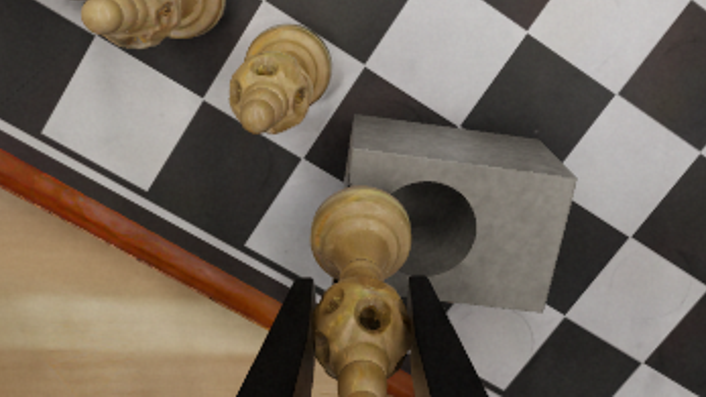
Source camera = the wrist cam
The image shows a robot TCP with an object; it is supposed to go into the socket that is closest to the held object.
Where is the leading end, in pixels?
[361, 226]

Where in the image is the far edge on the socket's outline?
[429, 276]

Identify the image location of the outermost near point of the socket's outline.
[419, 181]

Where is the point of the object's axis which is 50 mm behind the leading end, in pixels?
[358, 358]

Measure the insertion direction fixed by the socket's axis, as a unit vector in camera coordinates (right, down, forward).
[-0.03, -0.25, 0.97]

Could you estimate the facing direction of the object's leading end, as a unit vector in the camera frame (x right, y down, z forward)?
[-0.02, -0.33, 0.95]

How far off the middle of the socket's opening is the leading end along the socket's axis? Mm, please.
4 mm

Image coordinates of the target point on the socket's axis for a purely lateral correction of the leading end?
[426, 236]

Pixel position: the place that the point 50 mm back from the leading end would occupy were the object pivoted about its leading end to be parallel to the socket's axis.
[361, 341]

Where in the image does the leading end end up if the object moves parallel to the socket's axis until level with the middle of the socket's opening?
[361, 220]

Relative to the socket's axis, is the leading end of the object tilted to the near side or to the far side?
Near side

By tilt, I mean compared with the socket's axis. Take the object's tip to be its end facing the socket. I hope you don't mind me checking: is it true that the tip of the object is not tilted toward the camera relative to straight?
No

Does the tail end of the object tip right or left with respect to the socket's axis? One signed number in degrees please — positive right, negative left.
-1

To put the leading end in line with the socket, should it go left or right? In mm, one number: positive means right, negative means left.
18

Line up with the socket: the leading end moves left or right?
Right

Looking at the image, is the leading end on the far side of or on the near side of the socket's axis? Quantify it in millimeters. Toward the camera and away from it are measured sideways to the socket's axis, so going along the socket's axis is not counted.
Near side, 6 mm

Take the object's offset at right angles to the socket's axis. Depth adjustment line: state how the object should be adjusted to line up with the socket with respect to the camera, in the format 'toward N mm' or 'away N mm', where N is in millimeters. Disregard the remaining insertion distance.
away 6 mm
